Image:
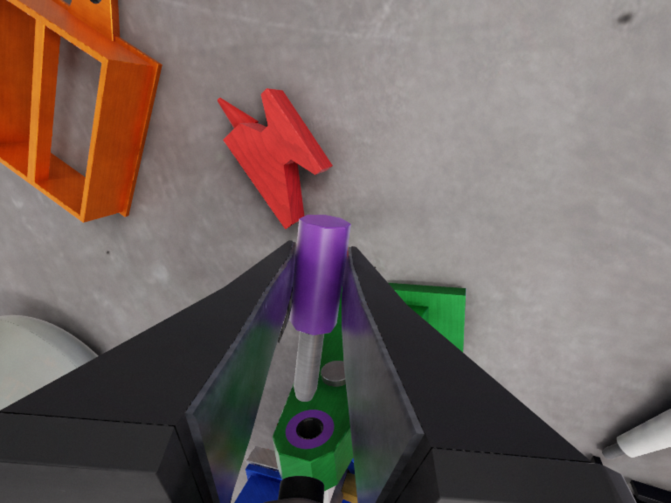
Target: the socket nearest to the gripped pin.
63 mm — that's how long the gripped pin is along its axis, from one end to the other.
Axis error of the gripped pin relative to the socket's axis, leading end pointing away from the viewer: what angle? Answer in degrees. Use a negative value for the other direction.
3
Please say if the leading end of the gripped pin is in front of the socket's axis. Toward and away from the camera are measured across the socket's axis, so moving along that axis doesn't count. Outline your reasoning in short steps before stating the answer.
Leading end at [304, 396], socket at [309, 428]
Gap along the axis ≈ 17.0 mm
Pushed straight in, it lands at [310, 434]
Its miss has a component of 6.0 px toward the viewer
Scale that way ≈ 2.13 px/mm
Offset = 6.0 / 2.13 = 2.8 mm
So: yes
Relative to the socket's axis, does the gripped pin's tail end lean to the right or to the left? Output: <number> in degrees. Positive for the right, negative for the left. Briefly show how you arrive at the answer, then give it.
Leading end at [304, 396]
50 mm back along its center line: [320, 262]
If it were straight, that would be at [284, 261]
The difference has a component of 35.5 px to the right
At about 3.33 px/mm, that's 35.5 / 3.33 = 10.7 mm
Its tail end leans asin(10.7 / 50) = 12° that way, so its leading end points to the left
So: 12
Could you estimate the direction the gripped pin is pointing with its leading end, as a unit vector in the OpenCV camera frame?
[-0.13, 0.94, 0.32]
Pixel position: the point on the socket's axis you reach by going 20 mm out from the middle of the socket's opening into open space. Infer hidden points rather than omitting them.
[303, 383]
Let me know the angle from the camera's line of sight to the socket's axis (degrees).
46
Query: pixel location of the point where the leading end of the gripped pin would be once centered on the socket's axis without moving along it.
[304, 390]
